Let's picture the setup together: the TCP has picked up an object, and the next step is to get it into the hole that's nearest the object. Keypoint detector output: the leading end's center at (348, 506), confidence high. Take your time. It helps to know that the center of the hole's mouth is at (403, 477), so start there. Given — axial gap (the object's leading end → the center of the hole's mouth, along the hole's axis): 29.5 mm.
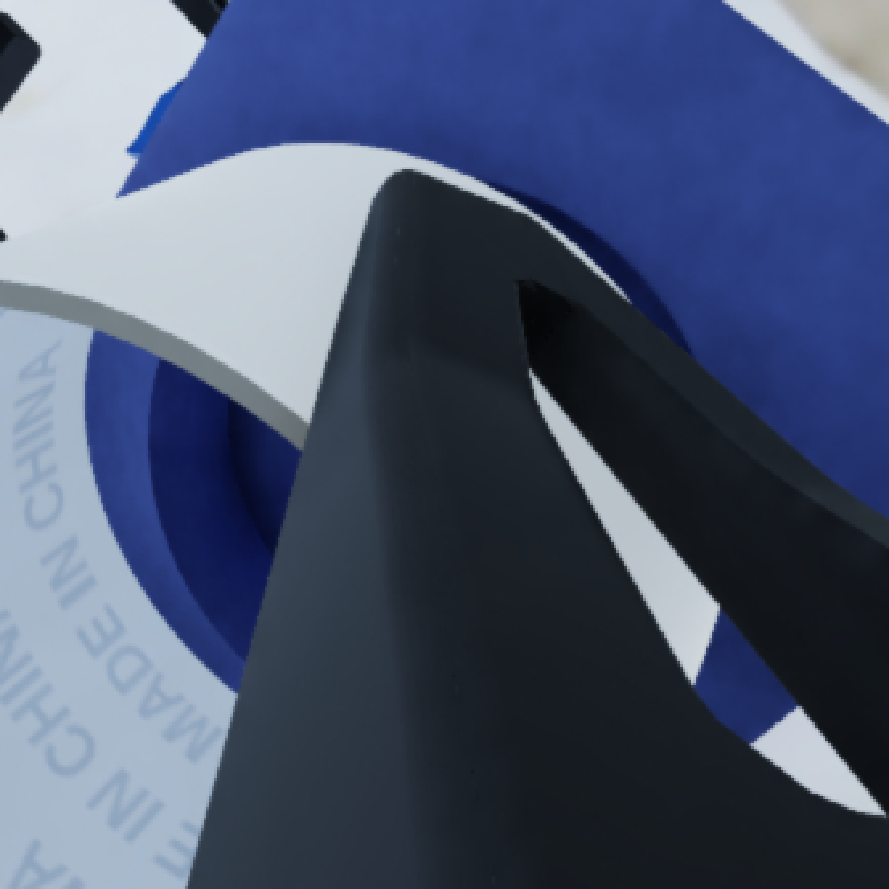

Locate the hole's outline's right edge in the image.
(719, 513)

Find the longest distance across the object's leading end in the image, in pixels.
726

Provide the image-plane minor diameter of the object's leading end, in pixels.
569

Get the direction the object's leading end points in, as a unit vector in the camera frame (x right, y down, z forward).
[0.50, -0.43, 0.75]

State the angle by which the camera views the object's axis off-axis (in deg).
40

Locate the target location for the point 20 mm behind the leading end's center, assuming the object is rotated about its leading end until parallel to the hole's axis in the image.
(276, 561)

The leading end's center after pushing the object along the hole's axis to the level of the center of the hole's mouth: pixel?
(423, 449)

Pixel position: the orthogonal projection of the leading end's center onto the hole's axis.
(325, 539)

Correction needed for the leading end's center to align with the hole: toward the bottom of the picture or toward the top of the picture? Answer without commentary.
Down

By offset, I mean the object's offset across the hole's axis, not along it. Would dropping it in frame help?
Yes

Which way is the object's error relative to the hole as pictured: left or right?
Right

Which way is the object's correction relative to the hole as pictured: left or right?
Left

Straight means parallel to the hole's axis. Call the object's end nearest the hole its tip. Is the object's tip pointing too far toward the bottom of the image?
No

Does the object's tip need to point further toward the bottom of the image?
Yes

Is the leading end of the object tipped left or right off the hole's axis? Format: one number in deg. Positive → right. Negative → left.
7

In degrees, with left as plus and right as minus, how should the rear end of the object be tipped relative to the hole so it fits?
-7°

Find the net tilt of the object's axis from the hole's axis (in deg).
14
